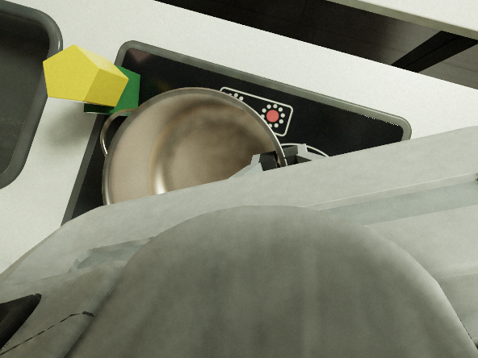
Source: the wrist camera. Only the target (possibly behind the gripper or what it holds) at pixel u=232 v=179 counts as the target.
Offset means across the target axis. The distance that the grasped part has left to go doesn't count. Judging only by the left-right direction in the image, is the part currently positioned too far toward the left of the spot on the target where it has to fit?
Yes
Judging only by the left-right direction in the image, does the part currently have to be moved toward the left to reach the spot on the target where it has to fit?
No
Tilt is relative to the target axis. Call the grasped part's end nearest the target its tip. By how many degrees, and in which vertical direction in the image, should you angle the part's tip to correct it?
2° down
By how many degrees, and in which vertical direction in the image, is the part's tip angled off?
2° up
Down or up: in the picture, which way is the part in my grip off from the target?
up
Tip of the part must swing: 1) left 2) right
1
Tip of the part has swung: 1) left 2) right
2
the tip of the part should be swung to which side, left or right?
left
